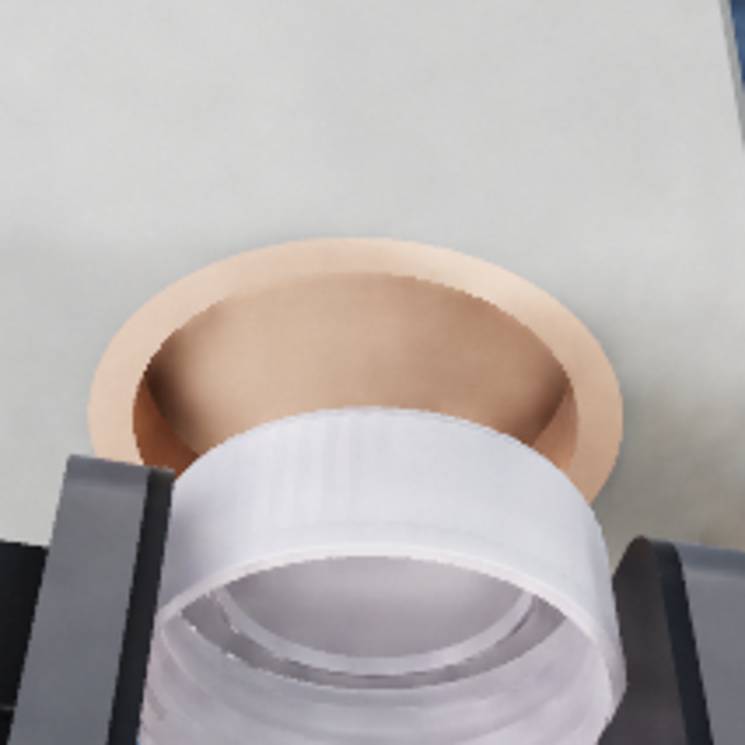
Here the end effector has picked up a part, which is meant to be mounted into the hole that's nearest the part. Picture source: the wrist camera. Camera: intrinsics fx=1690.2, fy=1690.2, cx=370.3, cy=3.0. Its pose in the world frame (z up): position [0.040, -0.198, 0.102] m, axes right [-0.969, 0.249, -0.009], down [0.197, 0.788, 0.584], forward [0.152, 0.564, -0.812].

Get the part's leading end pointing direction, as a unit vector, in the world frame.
[-0.01, 0.00, -1.00]
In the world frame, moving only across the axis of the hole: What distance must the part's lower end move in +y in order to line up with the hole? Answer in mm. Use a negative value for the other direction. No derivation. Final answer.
+8
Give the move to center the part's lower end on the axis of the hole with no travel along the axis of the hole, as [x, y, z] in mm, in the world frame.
[3.8, 8.3, 0.0]
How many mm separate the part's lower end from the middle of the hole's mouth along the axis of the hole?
18 mm
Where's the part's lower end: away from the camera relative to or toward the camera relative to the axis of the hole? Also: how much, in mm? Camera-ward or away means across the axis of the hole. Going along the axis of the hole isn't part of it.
Toward, 9 mm
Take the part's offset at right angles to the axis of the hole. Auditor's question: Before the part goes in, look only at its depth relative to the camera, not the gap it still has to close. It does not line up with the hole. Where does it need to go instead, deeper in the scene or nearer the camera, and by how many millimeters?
Deeper in the scene, 9 mm
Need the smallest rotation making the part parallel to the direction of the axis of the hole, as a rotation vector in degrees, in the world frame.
[0, 0, 0]
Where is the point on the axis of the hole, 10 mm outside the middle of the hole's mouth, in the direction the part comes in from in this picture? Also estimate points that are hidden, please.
x=353, y=535
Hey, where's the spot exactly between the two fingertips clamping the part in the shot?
x=379, y=666
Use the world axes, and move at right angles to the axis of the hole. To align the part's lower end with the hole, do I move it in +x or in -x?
+x
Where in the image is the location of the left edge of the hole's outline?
x=132, y=428
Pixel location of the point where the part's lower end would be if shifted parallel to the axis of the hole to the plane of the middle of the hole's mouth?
x=376, y=356
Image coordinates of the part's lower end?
x=374, y=551
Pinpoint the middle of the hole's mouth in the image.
x=355, y=432
